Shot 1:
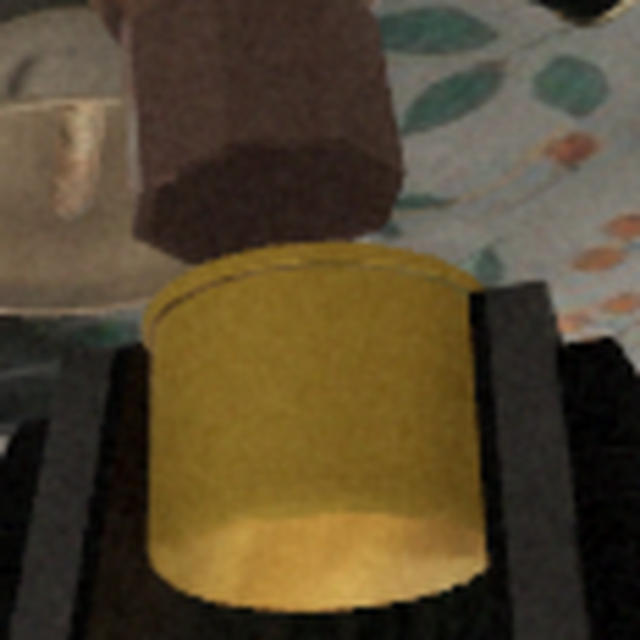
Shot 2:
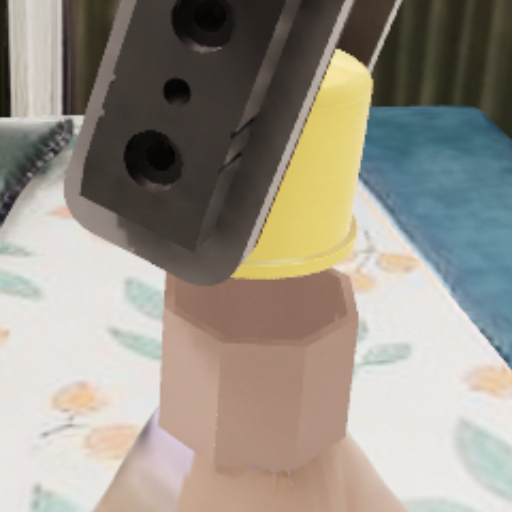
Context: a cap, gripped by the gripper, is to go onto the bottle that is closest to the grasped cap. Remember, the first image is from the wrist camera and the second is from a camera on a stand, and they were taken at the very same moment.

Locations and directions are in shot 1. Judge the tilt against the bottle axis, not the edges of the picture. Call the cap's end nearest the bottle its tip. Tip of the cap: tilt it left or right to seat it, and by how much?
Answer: Left by 6°

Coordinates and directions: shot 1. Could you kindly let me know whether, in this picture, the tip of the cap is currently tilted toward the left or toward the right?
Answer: The tip is tilted toward the right.

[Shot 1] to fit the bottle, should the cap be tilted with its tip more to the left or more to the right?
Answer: left

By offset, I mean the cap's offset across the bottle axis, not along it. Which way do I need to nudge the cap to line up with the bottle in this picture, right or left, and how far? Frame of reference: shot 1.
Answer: Left, 3.1 mm

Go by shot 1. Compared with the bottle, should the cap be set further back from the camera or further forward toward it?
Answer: Further forward
